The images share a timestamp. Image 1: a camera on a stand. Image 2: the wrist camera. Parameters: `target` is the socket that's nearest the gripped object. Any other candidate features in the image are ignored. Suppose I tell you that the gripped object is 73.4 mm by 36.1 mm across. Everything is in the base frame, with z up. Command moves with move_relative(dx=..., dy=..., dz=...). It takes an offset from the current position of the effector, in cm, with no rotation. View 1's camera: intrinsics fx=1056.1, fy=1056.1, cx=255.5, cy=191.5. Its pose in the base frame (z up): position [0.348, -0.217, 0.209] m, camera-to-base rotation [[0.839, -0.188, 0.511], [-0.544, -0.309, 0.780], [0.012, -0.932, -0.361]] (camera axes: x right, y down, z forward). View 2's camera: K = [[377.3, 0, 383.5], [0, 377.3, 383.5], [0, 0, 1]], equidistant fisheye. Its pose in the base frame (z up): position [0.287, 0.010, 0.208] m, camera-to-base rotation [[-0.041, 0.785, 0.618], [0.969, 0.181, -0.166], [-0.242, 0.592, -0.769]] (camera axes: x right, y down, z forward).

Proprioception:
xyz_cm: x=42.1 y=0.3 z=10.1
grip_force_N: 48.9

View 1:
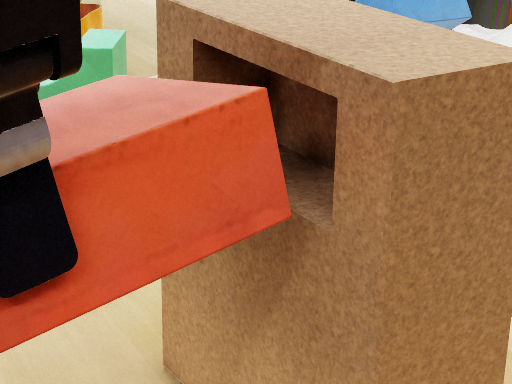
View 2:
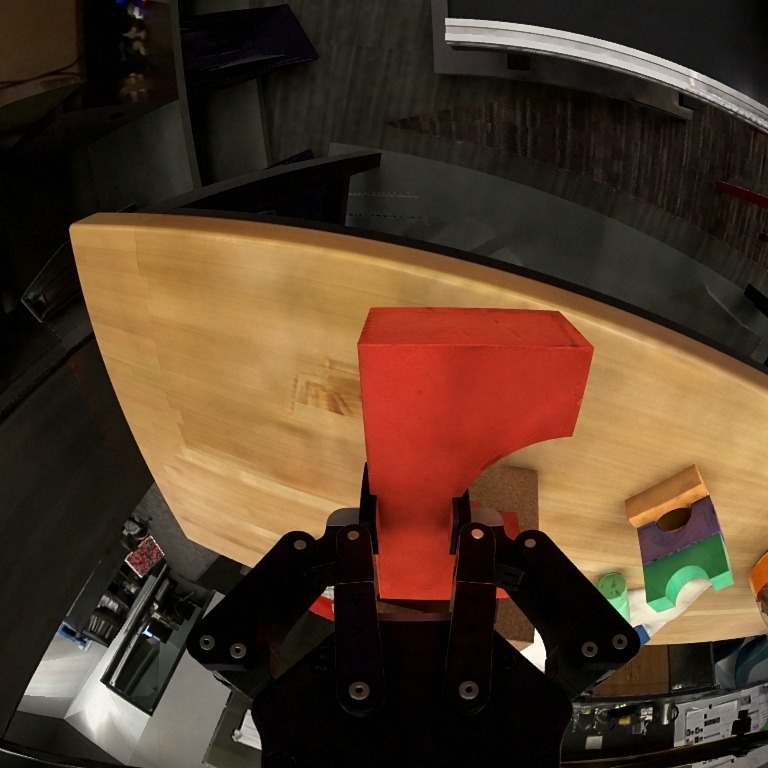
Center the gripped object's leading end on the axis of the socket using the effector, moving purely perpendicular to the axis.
move_relative(dx=0.0, dy=0.0, dz=0.0)
